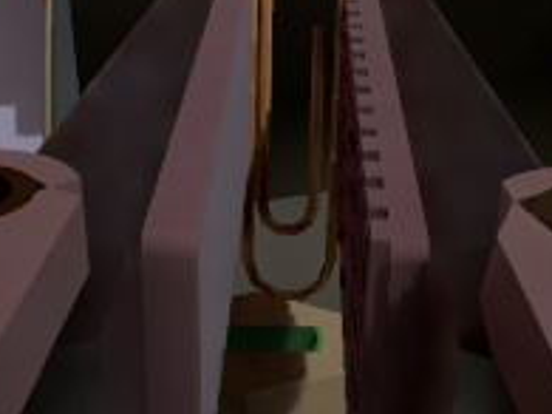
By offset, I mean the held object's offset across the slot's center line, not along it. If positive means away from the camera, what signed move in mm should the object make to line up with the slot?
+3.0 mm
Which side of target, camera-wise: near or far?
Near.
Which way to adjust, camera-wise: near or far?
Far.
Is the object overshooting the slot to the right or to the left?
right
